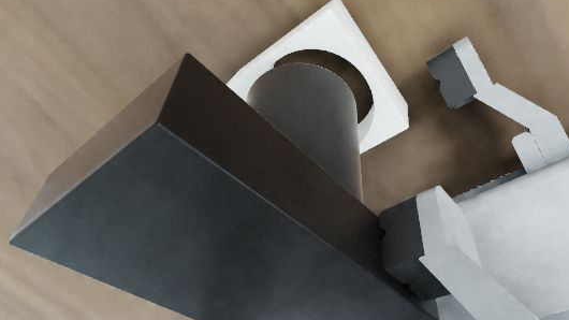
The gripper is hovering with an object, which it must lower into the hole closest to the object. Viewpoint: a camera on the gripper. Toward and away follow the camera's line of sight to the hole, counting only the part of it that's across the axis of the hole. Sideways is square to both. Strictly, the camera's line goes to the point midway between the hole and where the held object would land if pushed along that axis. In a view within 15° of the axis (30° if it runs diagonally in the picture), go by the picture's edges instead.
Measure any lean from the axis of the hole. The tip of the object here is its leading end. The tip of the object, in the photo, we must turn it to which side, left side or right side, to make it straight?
right
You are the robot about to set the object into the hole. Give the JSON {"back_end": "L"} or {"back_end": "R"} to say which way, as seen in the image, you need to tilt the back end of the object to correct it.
{"back_end": "L"}
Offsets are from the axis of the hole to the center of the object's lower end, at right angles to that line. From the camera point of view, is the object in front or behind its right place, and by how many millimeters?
In front, 1.9 mm
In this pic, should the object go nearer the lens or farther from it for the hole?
Farther
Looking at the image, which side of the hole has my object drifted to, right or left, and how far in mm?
Left, 3.9 mm
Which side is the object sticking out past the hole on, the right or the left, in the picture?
left
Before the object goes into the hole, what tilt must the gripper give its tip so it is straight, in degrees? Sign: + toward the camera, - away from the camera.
-10°
